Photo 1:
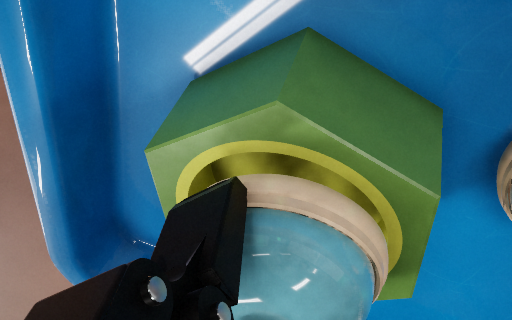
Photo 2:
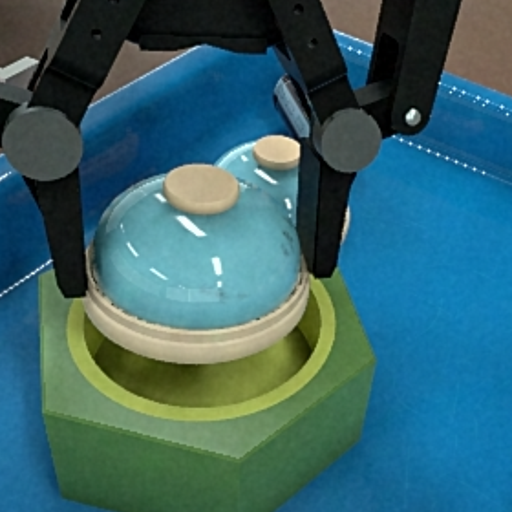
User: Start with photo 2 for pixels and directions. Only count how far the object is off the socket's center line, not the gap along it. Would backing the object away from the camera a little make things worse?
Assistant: Yes
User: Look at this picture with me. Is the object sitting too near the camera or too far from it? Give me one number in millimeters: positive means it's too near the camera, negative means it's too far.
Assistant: -3.8 mm
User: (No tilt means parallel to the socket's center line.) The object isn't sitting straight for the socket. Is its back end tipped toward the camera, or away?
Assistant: Away
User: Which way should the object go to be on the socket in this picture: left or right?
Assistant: right
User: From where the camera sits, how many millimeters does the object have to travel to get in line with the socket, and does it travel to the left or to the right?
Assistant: 2.3 mm, to the right
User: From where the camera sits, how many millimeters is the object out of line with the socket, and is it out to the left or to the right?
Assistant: 2.3 mm, to the left
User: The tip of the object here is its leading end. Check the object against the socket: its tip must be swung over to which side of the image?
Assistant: Right
